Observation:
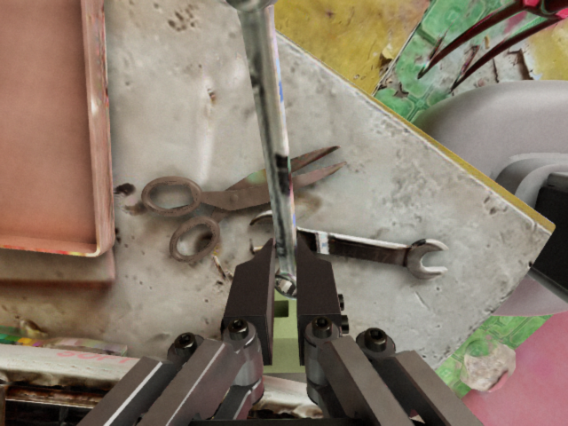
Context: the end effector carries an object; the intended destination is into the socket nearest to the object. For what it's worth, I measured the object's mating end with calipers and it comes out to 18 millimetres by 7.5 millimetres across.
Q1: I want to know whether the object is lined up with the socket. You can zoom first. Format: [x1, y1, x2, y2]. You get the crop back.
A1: [200, 180, 380, 360]
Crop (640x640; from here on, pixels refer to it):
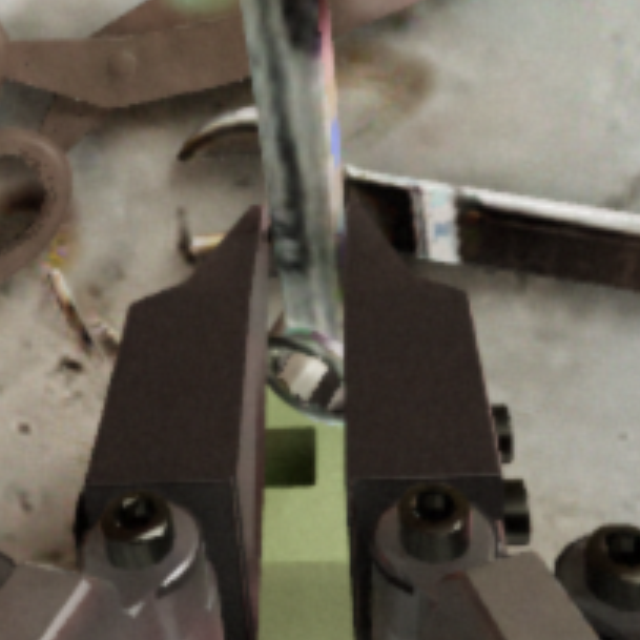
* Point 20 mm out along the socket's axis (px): (236, 380)
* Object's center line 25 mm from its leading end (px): (311, 284)
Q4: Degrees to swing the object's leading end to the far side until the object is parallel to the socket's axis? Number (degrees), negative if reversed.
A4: 1.3
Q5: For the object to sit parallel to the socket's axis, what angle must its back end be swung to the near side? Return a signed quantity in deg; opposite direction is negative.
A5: 1.3
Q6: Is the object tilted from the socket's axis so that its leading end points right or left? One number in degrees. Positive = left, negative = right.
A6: -1.6
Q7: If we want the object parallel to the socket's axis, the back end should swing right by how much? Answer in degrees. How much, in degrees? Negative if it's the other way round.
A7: 1.6
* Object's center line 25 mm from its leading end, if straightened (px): (317, 286)
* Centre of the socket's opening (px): (249, 457)
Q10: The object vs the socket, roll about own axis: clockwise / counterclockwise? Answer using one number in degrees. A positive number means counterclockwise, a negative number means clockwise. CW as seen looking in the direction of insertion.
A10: -26.7
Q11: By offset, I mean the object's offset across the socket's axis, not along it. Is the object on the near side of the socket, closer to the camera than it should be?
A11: Yes
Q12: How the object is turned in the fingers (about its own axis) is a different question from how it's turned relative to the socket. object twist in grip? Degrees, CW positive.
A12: +27.0°
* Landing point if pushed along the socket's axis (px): (334, 479)
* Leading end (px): (328, 402)
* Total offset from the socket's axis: 14.3 mm
